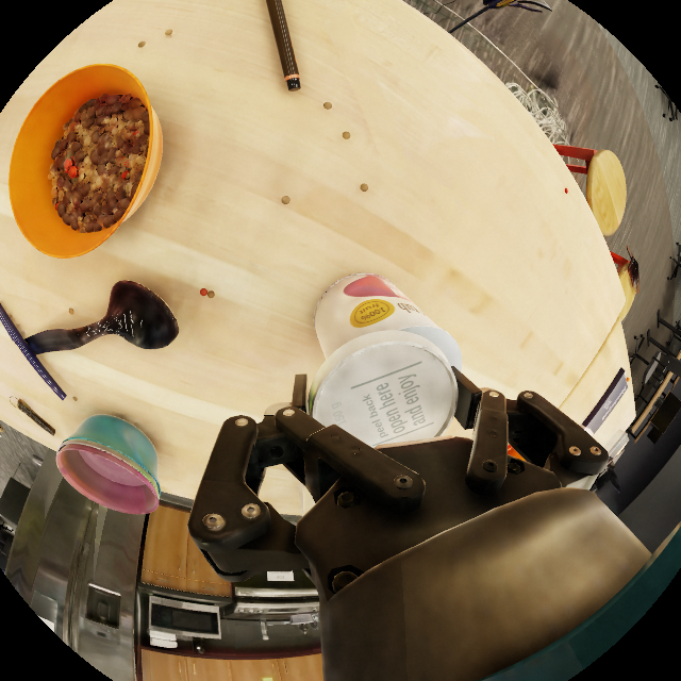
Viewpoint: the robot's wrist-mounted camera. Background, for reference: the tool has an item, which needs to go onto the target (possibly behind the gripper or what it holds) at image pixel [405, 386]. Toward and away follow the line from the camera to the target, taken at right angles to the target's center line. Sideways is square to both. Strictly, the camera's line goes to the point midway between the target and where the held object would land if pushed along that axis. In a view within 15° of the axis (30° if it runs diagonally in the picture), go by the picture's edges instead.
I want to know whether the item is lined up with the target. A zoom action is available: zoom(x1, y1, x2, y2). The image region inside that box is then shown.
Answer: zoom(230, 210, 520, 500)
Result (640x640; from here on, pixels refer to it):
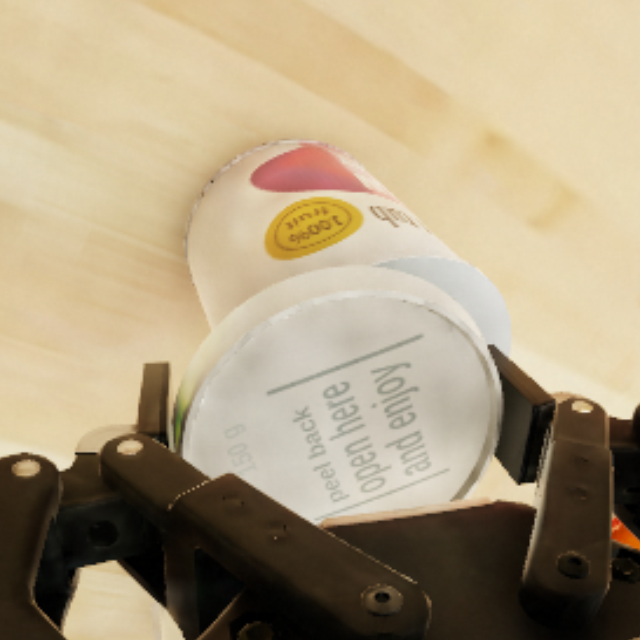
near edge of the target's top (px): (332, 284)
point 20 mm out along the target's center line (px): (421, 443)
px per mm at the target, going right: 3.9
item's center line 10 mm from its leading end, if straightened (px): (356, 456)
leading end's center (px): (341, 426)
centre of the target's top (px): (387, 390)
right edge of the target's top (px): (511, 313)
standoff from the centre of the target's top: 10 mm

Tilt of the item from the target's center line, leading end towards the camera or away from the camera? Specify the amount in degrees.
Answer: 14.1 deg away

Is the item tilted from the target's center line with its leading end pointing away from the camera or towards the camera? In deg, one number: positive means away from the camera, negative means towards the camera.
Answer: +14.1

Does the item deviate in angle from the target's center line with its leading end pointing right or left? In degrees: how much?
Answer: 0.4 deg right
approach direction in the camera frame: [-0.22, -0.50, 0.84]
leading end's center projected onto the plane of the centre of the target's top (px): (327, 401)
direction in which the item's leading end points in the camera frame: [-0.10, -0.32, 0.94]
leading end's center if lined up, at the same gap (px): (403, 414)
